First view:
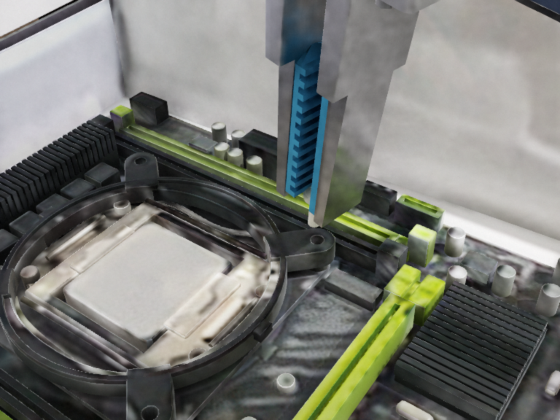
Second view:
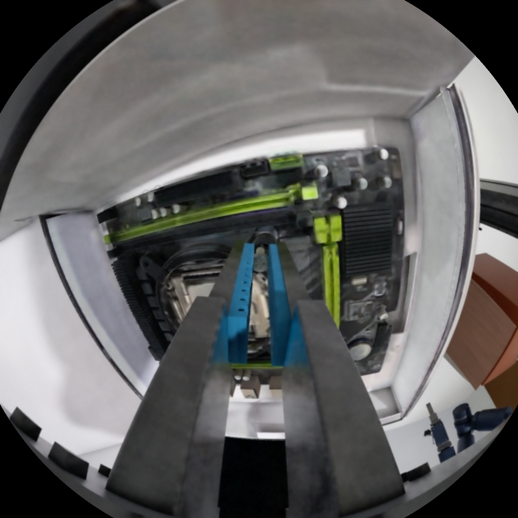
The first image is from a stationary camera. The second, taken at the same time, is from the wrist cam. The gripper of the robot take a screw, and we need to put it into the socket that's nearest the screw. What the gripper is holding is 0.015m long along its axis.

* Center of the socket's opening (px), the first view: [317, 239]
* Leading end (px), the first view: [313, 223]
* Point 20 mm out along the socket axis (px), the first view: [318, 191]
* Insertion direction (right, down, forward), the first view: [0.02, 0.77, 0.64]
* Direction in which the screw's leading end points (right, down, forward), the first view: [-0.04, 0.69, 0.73]
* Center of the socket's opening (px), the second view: [264, 247]
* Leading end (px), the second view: [260, 250]
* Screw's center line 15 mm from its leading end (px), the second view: [259, 264]
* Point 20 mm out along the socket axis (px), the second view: [259, 262]
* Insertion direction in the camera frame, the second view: [0.13, -0.37, 0.92]
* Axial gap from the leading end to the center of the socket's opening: 6 mm
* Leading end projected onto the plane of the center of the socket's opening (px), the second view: [261, 246]
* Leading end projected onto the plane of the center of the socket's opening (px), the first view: [313, 237]
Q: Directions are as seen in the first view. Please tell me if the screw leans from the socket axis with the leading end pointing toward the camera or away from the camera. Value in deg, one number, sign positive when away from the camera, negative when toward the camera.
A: 6
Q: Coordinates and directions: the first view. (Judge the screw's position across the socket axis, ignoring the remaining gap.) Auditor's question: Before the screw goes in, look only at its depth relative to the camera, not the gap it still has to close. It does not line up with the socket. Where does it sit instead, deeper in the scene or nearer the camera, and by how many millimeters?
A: Deeper in the scene, 1 mm
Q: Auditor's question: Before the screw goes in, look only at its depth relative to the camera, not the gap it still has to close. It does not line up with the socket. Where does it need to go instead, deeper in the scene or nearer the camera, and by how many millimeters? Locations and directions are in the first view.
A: Nearer the camera, 1 mm
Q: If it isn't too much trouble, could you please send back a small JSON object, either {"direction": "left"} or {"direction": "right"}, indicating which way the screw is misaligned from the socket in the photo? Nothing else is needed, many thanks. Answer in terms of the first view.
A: {"direction": "left"}
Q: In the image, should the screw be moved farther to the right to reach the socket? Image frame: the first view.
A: Yes
